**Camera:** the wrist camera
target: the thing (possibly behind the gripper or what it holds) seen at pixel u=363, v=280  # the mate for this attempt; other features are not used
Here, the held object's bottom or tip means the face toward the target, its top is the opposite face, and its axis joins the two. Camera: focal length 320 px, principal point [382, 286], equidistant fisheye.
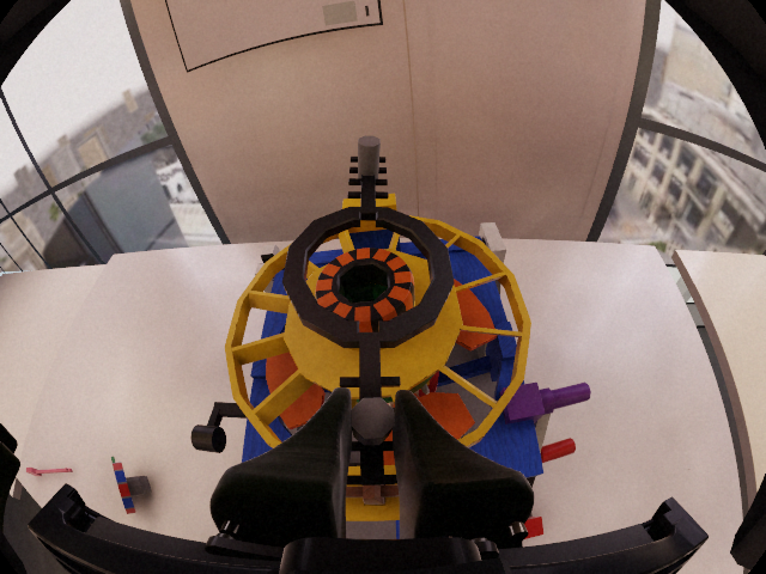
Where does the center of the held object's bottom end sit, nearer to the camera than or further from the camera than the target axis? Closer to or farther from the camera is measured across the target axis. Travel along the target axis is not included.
nearer
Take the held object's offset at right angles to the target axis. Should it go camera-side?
No.
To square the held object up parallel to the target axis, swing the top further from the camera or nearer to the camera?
further
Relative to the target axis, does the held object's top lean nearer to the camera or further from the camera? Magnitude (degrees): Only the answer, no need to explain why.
8° nearer
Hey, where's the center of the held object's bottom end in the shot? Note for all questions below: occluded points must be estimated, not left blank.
[368, 272]
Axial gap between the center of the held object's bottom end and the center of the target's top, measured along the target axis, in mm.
25.8 mm
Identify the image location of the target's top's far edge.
[356, 248]
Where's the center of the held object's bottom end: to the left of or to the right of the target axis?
right
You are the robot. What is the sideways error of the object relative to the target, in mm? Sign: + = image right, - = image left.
+4.0 mm
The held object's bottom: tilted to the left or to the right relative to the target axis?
left
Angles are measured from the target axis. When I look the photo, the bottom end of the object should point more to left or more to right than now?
right
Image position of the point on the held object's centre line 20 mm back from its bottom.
[369, 247]
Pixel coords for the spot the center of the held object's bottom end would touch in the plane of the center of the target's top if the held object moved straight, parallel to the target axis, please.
[374, 302]
